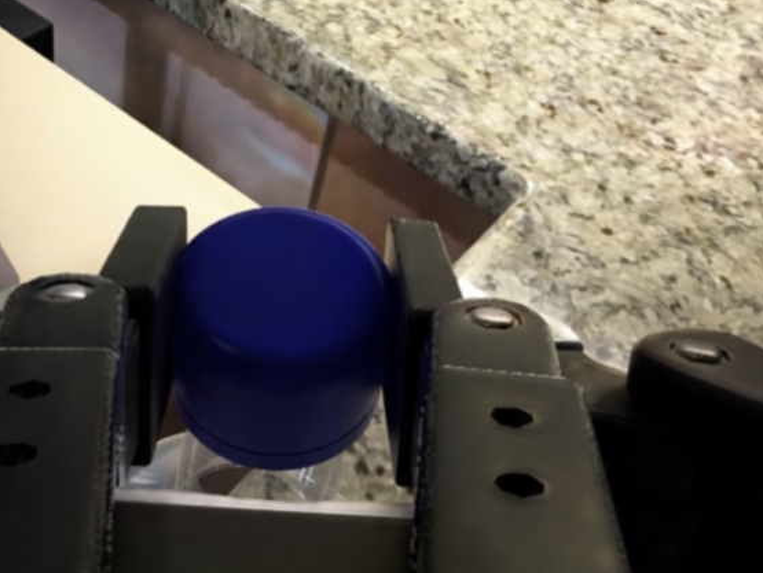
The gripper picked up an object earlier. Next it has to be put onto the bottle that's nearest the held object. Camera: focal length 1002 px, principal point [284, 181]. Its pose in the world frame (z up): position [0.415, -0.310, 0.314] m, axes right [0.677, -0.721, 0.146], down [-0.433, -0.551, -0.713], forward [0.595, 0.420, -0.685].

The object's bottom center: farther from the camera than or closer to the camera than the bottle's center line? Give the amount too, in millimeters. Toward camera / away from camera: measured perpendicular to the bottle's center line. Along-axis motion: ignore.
2.4 mm farther

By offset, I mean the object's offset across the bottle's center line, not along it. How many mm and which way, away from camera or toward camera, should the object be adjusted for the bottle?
2.4 mm toward the camera.

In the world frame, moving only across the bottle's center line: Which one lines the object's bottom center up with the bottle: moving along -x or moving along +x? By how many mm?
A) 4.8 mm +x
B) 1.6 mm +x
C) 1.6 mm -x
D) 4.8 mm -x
C

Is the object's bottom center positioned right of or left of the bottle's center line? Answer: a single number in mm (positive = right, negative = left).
-0.8

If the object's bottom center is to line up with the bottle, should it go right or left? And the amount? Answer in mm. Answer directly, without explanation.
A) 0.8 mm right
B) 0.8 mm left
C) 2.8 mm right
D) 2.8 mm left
A

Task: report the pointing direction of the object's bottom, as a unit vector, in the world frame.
[0.07, -0.08, -0.99]

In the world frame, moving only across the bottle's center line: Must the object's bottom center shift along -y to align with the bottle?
yes

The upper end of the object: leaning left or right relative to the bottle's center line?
left

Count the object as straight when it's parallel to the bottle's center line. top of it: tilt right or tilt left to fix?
right

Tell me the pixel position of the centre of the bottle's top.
[262, 457]

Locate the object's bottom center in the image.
[276, 378]

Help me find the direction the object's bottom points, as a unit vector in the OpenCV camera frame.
[-0.04, 0.72, 0.69]

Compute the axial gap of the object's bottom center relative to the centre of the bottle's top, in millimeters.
17.2

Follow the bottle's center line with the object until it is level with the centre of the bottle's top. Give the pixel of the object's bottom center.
[260, 442]

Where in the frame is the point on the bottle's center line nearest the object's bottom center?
[278, 394]

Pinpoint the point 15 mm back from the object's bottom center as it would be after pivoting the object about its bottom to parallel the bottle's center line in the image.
[292, 314]
